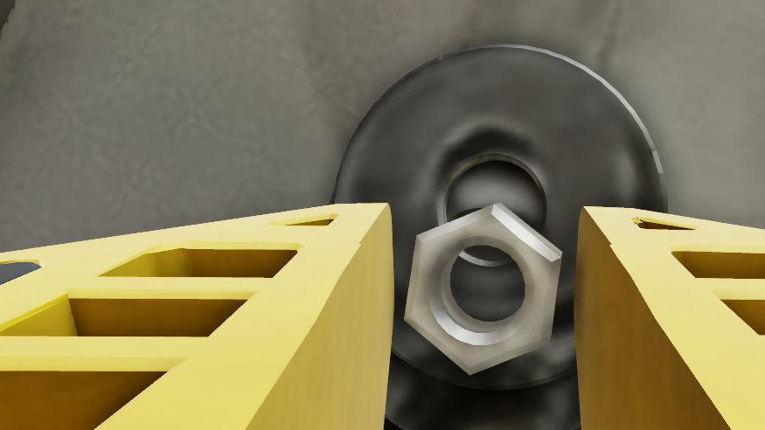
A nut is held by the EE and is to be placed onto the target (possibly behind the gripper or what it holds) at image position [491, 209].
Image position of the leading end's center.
(489, 280)

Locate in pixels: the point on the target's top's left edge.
(329, 211)

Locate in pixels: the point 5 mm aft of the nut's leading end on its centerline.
(483, 286)

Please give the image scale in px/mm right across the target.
7.7

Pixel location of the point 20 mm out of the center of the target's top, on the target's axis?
(448, 194)

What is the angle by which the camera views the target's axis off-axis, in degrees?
13

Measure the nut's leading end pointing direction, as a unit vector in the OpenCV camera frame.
[0.11, 0.09, 0.99]

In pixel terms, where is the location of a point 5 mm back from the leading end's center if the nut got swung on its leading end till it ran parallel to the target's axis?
(479, 281)

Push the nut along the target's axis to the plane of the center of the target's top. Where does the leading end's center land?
(505, 279)

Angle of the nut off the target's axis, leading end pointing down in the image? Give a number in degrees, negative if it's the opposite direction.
-6

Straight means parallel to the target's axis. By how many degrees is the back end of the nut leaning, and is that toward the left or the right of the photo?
6°, toward the right.

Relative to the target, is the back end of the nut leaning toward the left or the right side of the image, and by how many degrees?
Toward the right side, 6 degrees

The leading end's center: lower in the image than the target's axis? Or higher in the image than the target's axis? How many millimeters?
9 mm lower

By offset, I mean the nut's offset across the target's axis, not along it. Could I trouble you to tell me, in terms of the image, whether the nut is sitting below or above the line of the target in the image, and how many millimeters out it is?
Below, 9 mm

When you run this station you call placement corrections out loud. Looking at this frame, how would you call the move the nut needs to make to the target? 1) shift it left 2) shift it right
1

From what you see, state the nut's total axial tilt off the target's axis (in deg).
8
